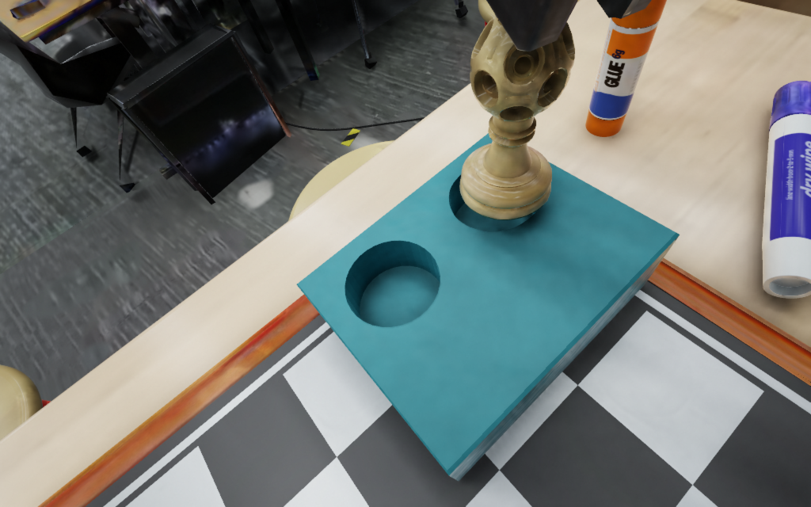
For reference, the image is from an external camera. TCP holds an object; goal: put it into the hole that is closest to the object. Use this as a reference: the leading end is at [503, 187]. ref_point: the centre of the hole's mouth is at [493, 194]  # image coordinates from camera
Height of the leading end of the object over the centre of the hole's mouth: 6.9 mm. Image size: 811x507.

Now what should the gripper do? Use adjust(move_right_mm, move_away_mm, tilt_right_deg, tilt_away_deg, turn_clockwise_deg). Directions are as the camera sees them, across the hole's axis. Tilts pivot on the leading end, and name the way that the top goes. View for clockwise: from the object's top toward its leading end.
adjust(-3.5, 2.7, -3, -3, 0)
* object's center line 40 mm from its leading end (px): [516, 80]
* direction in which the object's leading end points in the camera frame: [0.12, 0.57, 0.81]
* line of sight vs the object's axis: 44°
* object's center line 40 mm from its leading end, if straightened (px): [507, 85]
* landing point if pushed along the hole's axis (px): [503, 200]
